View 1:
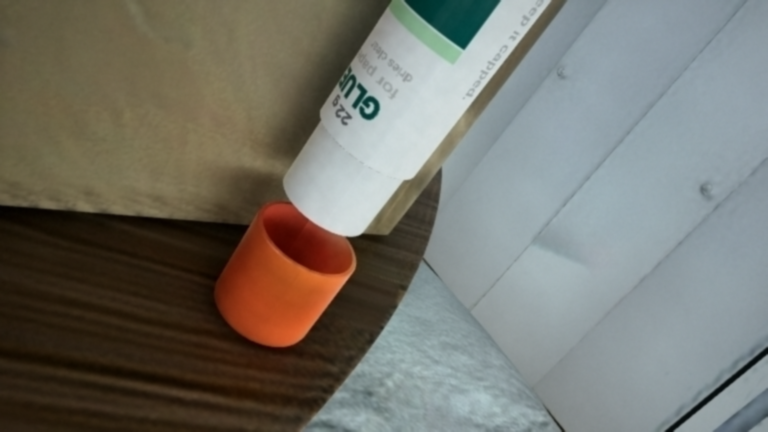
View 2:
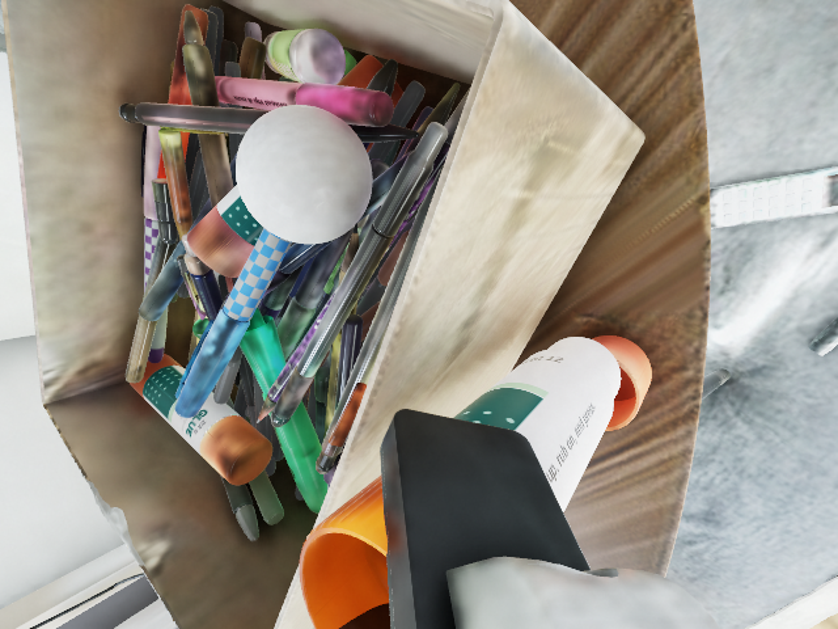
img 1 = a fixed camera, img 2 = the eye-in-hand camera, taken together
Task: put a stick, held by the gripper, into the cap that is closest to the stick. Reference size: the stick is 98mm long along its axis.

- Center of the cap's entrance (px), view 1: (309, 237)
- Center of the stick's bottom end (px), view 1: (325, 202)
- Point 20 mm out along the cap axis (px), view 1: (352, 173)
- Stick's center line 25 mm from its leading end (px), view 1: (382, 122)
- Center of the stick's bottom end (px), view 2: (579, 373)
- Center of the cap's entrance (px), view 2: (594, 392)
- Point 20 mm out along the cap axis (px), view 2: (576, 416)
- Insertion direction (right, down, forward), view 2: [0.59, -0.20, 0.78]
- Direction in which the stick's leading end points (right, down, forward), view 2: [0.57, -0.20, 0.80]
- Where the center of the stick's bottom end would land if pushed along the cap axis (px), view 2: (584, 367)
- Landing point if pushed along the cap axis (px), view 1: (313, 220)
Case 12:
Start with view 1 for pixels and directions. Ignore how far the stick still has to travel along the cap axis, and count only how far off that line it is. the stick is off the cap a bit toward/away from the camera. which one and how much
away, 8.2 mm
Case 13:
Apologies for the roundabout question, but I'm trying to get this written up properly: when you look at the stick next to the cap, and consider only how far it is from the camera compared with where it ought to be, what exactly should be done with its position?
Move it closer to the camera
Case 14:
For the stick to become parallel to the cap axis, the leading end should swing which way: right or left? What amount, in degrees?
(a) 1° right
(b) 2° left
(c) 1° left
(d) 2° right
d
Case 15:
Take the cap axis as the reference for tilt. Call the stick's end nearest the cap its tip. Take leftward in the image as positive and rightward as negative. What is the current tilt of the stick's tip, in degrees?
2°
